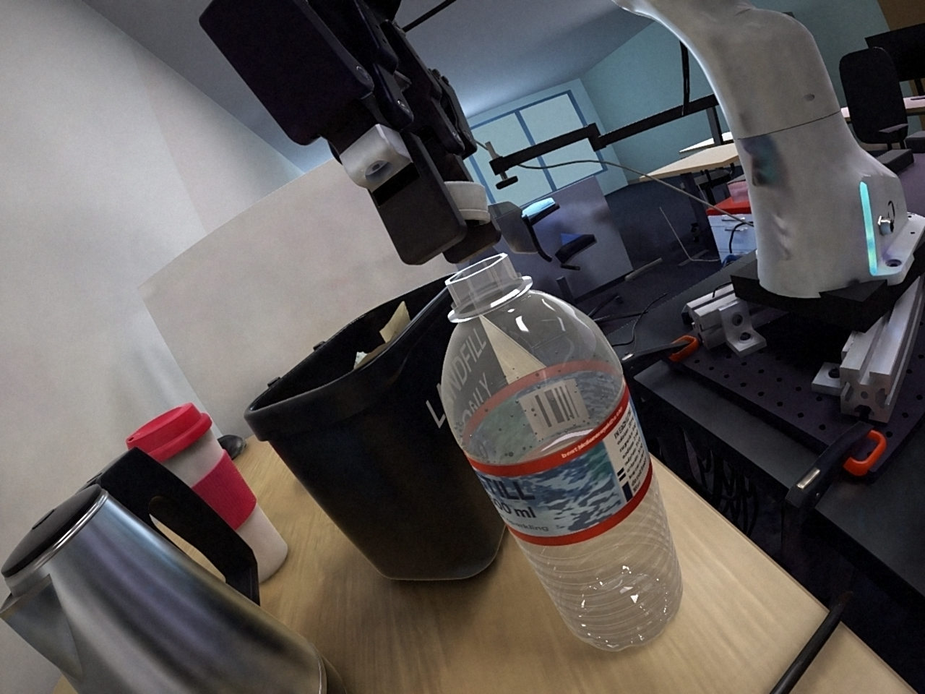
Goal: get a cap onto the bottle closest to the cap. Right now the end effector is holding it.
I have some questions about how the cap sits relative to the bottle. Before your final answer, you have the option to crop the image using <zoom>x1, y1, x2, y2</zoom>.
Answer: <zoom>390, 180, 540, 330</zoom>
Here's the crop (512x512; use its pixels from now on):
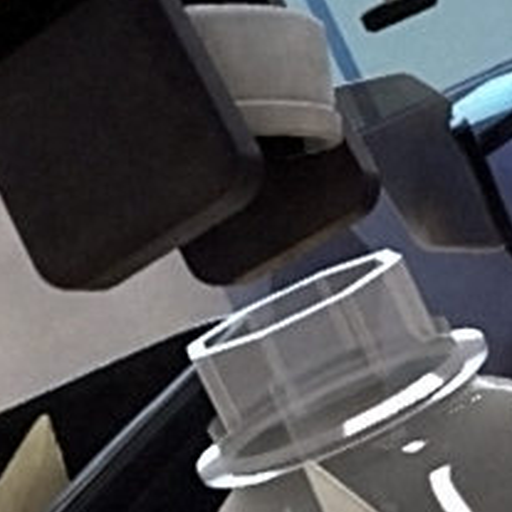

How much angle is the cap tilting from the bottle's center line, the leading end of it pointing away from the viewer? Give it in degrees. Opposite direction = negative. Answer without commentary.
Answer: -8

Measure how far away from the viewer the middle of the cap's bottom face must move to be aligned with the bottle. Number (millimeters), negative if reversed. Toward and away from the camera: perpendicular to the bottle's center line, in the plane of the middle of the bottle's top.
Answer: -5

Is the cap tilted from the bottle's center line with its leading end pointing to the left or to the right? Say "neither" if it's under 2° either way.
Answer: Left
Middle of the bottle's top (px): [291, 302]
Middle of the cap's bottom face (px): [196, 154]
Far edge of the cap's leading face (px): [197, 170]
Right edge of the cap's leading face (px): [343, 141]
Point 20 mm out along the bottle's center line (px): [199, 114]
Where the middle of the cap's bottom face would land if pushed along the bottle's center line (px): [270, 305]
